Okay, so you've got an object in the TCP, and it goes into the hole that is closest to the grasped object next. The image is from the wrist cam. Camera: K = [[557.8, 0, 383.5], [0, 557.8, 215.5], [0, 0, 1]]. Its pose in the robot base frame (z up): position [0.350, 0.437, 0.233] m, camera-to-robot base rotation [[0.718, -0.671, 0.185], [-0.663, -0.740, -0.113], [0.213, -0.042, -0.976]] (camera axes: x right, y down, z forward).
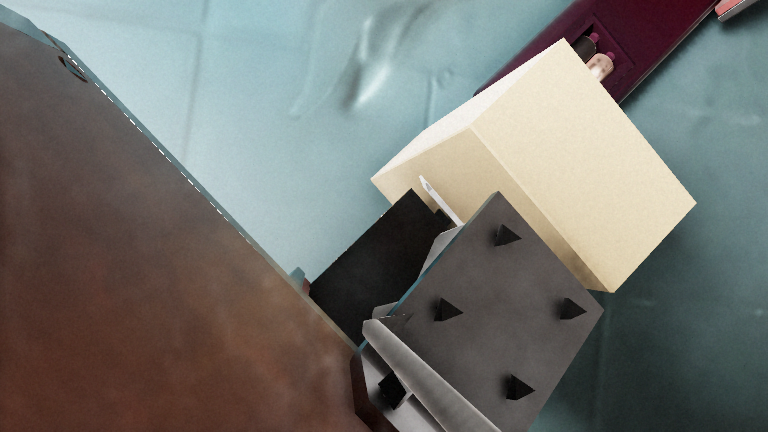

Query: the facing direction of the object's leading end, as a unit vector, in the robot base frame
[1.00, 0.00, -0.07]
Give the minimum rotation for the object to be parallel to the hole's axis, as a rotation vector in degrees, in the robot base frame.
[0, -4, 0]
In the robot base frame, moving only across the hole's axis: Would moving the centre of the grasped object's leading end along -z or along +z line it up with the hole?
+z
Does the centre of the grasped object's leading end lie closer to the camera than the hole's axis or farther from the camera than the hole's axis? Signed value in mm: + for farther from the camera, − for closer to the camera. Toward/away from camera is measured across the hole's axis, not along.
+2
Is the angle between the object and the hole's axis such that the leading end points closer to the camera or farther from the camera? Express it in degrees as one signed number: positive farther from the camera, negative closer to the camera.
+4
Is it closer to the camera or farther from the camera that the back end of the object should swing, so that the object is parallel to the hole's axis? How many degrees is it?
Farther, 4°
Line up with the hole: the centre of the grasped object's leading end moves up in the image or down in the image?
Down
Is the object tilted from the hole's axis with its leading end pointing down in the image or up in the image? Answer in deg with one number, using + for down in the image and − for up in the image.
-1
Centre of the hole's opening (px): (455, 219)
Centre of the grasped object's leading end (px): (444, 215)
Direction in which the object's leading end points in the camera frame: [0.70, -0.67, 0.25]
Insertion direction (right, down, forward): [0.72, -0.67, 0.19]
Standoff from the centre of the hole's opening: 1 mm
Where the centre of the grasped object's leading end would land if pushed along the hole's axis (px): (447, 212)
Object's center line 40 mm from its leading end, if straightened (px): (355, 301)
